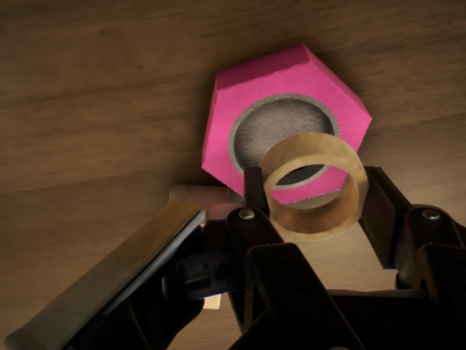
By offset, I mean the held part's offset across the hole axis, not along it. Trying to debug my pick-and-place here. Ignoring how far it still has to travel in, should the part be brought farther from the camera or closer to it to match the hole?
Closer
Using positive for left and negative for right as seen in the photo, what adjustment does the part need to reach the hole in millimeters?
+6 mm
